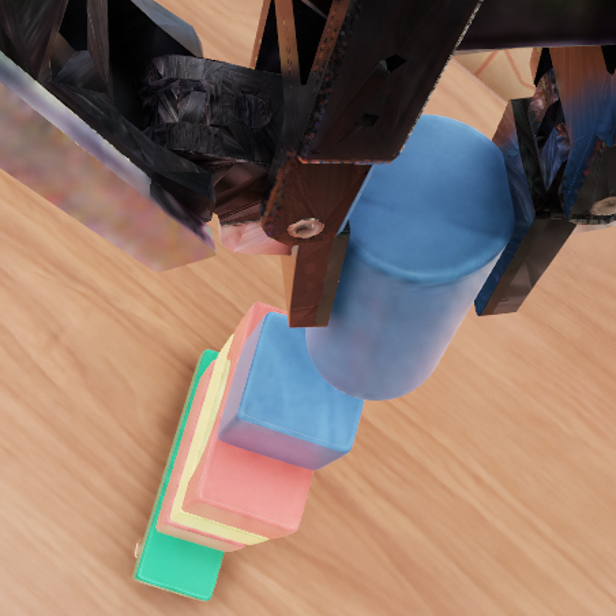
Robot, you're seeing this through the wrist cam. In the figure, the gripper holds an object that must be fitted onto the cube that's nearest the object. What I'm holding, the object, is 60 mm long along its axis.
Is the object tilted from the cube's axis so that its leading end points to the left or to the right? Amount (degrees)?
12° right
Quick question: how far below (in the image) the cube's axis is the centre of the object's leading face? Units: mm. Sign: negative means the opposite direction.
-3.3
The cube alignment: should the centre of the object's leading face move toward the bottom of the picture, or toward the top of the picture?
Down
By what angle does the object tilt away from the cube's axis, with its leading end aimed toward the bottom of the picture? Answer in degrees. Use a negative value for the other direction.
4
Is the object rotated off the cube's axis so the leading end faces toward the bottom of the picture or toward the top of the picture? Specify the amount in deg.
4° down
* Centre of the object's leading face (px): (373, 336)
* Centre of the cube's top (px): (310, 380)
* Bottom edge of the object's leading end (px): (377, 402)
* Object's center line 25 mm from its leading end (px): (391, 289)
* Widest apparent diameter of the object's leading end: 137 px
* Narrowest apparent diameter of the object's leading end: 127 px
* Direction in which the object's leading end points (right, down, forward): [0.03, 0.33, 0.94]
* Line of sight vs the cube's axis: 22°
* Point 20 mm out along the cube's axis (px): (335, 358)
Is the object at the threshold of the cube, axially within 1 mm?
No
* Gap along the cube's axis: 27.2 mm
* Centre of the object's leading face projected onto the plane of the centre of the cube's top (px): (335, 368)
